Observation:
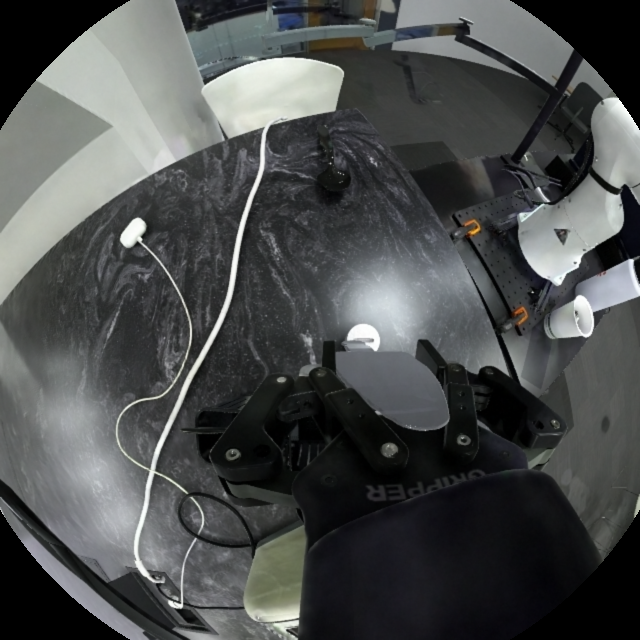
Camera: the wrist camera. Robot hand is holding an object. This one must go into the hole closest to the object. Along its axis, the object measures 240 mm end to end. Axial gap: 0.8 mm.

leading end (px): [351, 341]
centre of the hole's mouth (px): [363, 340]
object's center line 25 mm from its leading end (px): [354, 343]
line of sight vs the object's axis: 9 degrees
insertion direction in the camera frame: [0.00, 0.20, 0.98]
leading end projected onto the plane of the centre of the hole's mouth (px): [351, 341]
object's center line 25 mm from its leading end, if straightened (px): [354, 338]

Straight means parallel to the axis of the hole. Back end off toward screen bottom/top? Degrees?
Toward screen bottom, 12°

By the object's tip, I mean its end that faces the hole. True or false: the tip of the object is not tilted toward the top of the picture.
False
